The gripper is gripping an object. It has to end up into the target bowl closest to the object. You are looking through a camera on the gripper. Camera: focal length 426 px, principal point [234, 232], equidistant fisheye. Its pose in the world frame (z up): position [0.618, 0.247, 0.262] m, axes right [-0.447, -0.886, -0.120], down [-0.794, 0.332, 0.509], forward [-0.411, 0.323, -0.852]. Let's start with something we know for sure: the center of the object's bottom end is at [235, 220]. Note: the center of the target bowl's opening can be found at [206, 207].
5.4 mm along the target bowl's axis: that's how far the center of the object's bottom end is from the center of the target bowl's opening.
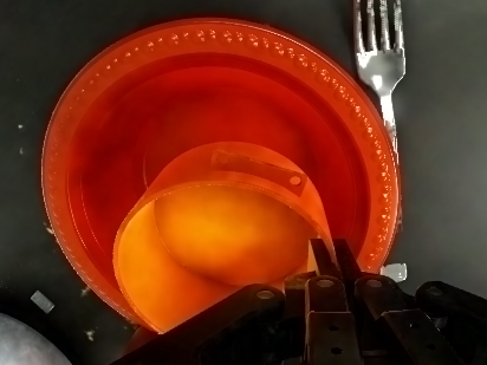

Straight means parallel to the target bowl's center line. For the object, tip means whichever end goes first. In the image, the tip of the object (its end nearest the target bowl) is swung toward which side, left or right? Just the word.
left
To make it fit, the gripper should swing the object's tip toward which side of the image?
Right
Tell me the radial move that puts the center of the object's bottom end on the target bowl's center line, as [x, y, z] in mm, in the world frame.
[8.9, 11.7, 0.0]
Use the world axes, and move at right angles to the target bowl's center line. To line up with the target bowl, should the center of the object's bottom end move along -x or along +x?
+x
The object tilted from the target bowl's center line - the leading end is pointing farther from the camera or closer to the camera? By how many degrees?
Closer, 4°
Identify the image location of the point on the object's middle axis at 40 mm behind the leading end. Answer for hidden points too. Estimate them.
[224, 279]
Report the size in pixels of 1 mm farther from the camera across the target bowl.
1.9
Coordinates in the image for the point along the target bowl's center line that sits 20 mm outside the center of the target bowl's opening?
[197, 229]
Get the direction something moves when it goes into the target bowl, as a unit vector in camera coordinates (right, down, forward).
[0.12, -0.51, 0.85]
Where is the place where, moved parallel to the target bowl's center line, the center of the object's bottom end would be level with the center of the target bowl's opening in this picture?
[237, 214]
